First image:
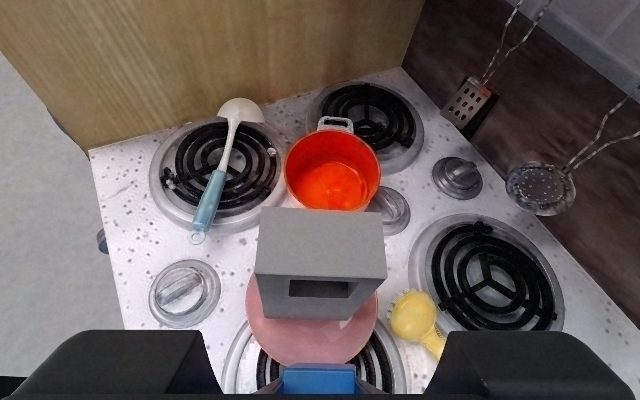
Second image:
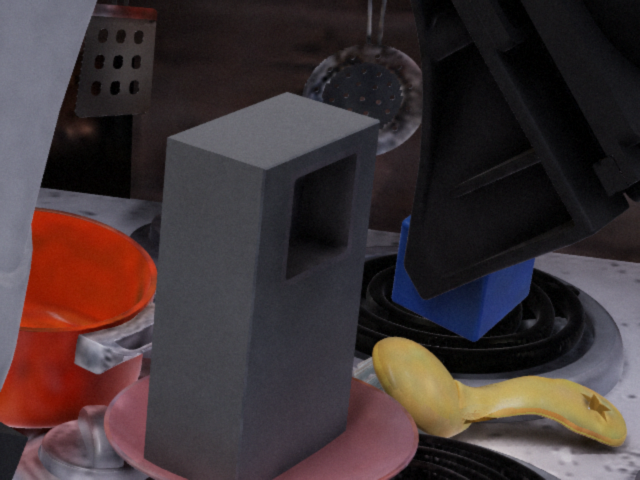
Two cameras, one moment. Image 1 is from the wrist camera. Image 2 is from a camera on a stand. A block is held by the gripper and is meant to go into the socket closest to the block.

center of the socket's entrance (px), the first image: (321, 289)
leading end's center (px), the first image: (321, 365)
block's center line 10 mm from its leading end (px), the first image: (321, 391)
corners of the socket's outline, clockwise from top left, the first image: (289, 279), (359, 282), (347, 298), (288, 296)
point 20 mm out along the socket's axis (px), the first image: (321, 331)
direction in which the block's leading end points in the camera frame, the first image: [0.01, -0.92, 0.38]
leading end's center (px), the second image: (423, 238)
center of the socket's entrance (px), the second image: (321, 216)
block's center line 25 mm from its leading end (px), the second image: (497, 273)
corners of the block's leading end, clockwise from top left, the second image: (400, 220), (458, 174), (445, 254), (388, 301)
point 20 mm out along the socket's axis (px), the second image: (378, 235)
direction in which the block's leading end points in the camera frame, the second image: [-0.81, -0.41, 0.42]
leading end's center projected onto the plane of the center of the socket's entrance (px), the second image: (322, 204)
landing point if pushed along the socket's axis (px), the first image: (322, 287)
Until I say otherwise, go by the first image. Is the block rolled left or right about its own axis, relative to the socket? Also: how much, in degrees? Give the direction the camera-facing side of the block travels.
left, 12 degrees
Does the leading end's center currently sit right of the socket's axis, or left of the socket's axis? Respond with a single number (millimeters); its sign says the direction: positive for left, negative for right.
-0.3
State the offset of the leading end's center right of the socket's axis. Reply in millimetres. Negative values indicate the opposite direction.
0.3
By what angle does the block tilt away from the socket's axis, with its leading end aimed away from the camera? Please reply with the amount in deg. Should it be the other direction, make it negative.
-8
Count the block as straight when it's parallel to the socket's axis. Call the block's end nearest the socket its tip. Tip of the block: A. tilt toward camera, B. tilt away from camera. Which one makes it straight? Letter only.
B
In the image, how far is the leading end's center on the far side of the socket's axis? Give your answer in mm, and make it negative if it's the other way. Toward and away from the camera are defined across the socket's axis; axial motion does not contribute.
-3.6
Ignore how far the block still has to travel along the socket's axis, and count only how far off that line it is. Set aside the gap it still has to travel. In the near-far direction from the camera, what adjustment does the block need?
Move it farther from the camera.
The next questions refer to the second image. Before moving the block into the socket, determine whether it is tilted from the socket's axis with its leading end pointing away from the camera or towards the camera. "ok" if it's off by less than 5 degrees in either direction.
ok
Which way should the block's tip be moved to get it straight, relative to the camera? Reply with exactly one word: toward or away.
away
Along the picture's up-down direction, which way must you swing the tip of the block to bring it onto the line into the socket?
Downward
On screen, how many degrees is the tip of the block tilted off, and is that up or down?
7°, up
